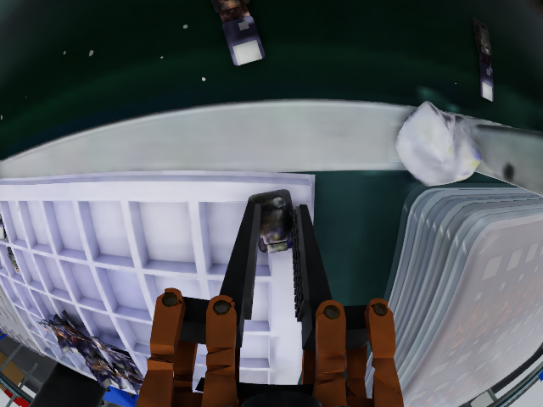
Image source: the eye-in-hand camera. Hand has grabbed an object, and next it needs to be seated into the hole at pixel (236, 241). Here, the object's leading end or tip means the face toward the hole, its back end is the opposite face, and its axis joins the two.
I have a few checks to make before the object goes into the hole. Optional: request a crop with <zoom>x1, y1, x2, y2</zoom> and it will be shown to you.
<zoom>160, 80, 430, 350</zoom>
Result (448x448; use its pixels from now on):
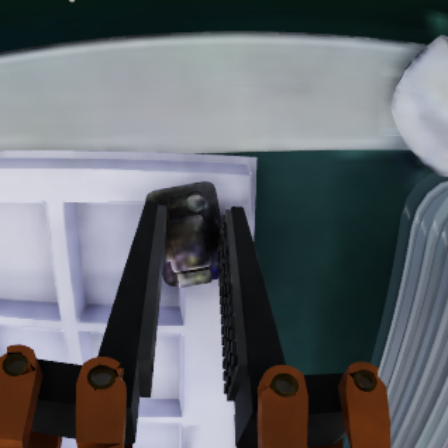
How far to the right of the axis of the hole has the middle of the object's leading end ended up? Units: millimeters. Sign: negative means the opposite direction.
22.5
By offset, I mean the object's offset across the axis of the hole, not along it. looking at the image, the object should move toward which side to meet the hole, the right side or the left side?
the left side
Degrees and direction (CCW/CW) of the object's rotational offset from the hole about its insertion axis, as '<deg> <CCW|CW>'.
12 CCW
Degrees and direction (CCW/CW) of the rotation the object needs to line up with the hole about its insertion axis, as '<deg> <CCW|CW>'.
12 CW
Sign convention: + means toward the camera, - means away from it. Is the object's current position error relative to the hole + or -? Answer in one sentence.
The error is +.
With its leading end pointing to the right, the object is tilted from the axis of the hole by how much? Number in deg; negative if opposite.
1
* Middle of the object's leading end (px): (188, 235)
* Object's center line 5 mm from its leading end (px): (188, 240)
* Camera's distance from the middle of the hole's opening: 15.8 cm
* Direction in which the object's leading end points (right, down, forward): [0.00, -0.28, 0.96]
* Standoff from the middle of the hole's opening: 2.1 mm
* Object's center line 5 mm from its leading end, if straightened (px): (189, 240)
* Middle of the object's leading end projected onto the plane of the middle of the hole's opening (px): (188, 233)
